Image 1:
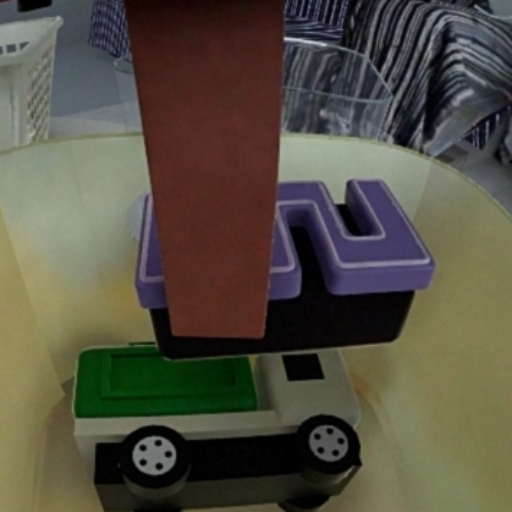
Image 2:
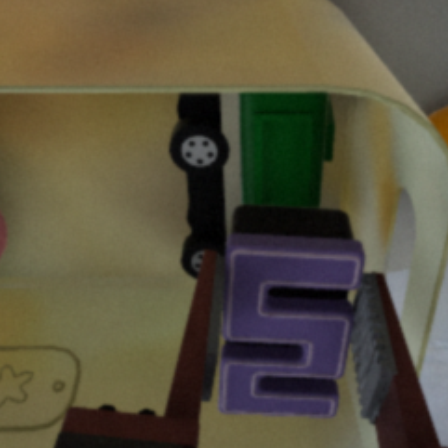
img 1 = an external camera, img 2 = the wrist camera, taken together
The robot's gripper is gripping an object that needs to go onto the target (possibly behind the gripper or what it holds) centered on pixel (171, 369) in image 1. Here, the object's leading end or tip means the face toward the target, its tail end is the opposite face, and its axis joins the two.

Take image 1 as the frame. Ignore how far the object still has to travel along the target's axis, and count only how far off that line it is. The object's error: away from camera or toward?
Away from the camera.

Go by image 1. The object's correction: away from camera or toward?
Toward the camera.

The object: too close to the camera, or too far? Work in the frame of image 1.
Too far

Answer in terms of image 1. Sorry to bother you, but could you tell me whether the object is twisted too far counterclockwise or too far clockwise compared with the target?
Clockwise

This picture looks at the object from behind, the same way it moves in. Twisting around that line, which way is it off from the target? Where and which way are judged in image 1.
Clockwise.

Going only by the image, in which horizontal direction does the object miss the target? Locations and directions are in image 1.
Rightward

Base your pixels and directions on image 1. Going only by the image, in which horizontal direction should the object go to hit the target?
Leftward

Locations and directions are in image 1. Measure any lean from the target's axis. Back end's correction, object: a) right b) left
a

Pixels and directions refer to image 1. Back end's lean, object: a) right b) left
b

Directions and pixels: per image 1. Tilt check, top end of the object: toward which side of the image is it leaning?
Left
